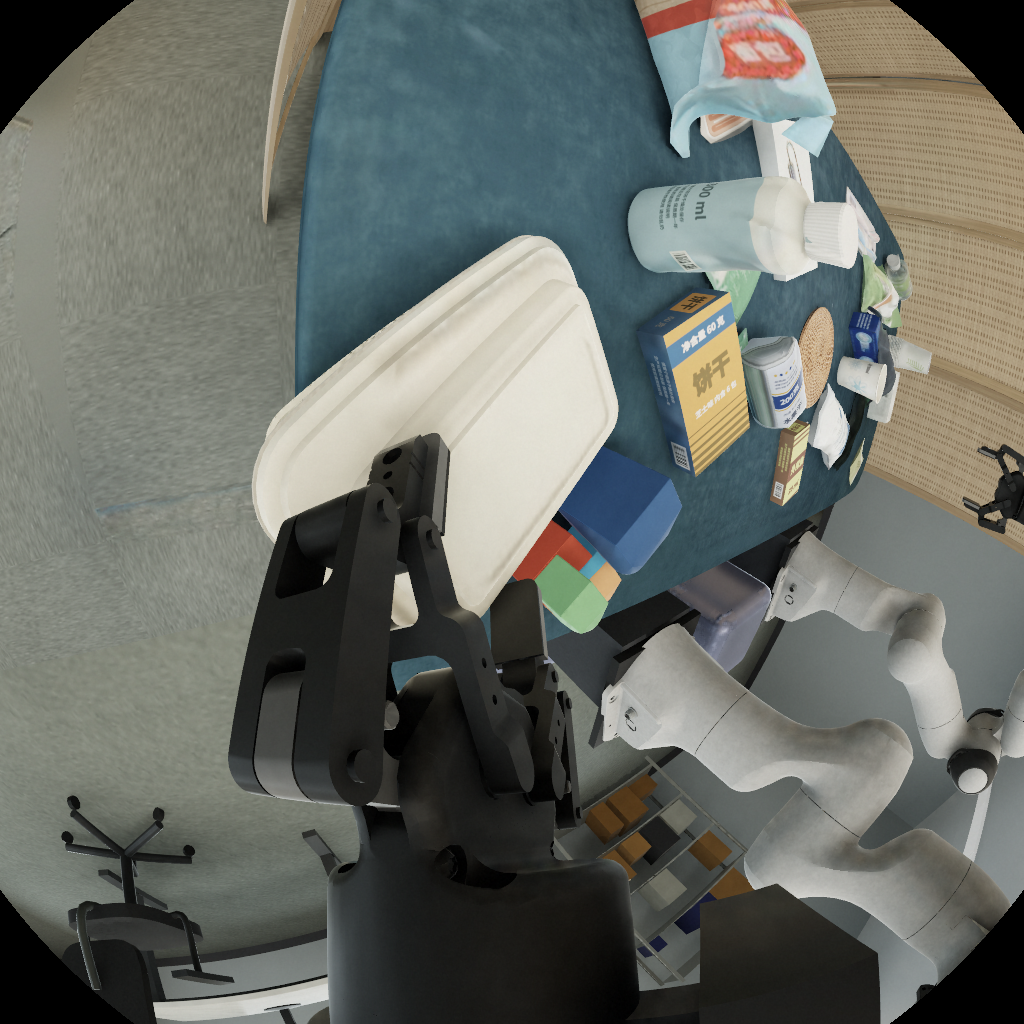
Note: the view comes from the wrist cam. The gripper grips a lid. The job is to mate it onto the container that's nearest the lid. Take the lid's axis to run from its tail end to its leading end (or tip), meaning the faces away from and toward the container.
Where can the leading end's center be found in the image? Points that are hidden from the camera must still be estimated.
(477, 426)

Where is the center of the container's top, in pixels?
(450, 407)

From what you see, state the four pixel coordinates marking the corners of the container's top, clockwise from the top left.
(242, 442), (534, 233), (600, 392), (380, 580)

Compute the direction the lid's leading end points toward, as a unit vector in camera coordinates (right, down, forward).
[-0.75, -0.22, 0.62]

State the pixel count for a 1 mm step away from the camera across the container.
1.7

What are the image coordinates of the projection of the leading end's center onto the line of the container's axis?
(487, 426)

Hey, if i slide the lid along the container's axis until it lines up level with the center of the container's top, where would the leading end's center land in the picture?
(441, 407)

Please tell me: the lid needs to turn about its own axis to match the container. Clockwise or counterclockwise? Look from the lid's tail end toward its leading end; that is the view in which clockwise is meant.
Counterclockwise

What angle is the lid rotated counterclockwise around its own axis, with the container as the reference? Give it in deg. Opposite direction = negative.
-3

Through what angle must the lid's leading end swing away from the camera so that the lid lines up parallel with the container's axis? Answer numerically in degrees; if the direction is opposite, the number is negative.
+11

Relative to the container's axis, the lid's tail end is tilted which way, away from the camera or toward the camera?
Away

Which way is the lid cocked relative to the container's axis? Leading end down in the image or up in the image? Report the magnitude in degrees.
15 degrees down

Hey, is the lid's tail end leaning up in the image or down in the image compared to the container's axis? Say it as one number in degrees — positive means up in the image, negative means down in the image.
+15

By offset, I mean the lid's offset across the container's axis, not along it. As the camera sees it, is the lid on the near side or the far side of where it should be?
the near side
